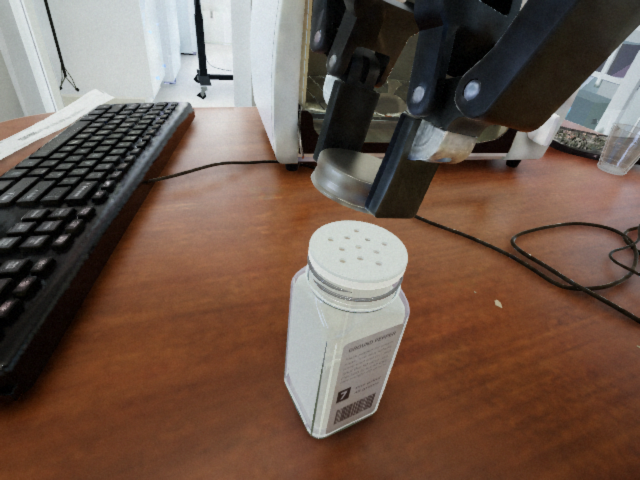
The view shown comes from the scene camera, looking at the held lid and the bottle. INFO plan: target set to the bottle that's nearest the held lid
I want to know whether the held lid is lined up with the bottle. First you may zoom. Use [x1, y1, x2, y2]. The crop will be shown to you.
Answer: [240, 120, 450, 330]
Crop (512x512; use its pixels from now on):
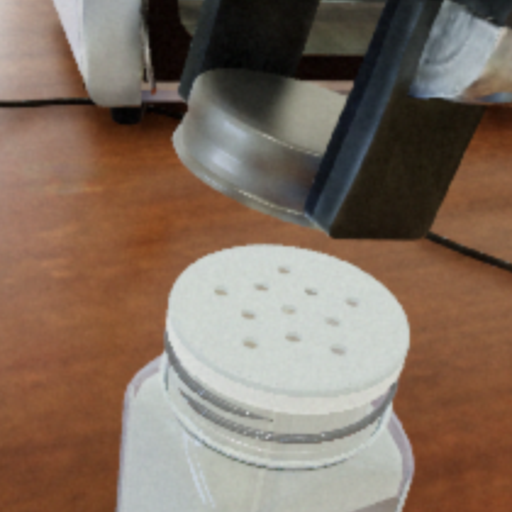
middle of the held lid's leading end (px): (290, 175)
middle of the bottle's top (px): (289, 309)
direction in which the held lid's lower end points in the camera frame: [-0.28, 0.84, 0.47]
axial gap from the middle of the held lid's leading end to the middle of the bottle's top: 10.7 mm
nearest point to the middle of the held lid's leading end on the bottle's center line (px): (300, 255)
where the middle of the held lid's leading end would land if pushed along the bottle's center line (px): (281, 225)
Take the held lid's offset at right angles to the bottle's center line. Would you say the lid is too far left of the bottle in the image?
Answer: Yes
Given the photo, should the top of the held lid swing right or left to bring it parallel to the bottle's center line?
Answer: left
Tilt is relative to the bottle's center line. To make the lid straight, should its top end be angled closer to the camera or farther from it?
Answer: It should be angled closer to the camera.
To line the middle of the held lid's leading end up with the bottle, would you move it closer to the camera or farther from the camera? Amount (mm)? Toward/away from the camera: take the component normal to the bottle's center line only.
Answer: closer, 26.0 mm
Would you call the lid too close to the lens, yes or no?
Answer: No
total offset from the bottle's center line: 26.3 mm
